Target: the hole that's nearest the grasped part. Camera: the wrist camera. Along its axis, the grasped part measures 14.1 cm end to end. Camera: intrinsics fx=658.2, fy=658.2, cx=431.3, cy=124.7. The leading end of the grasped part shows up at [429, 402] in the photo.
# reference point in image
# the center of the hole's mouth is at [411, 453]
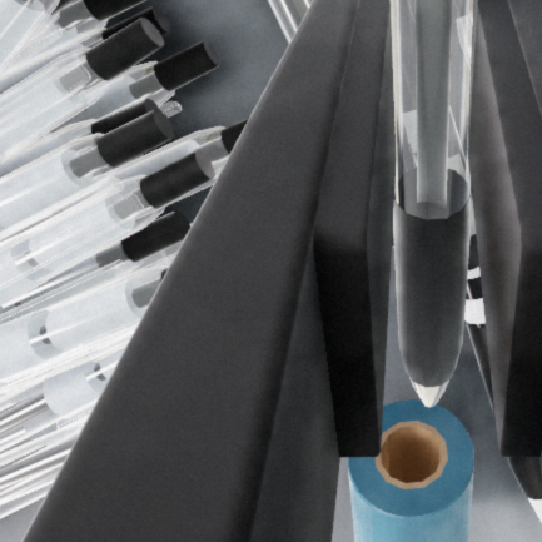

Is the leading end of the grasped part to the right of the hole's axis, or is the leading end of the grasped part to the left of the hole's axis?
right

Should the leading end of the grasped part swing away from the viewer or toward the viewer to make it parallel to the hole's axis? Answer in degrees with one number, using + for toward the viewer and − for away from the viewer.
+10
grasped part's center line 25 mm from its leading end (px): [430, 327]
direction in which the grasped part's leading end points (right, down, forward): [-0.01, 0.77, 0.64]
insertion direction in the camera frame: [-0.01, 0.86, 0.51]
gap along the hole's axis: 15.8 mm
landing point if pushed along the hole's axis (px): [429, 453]
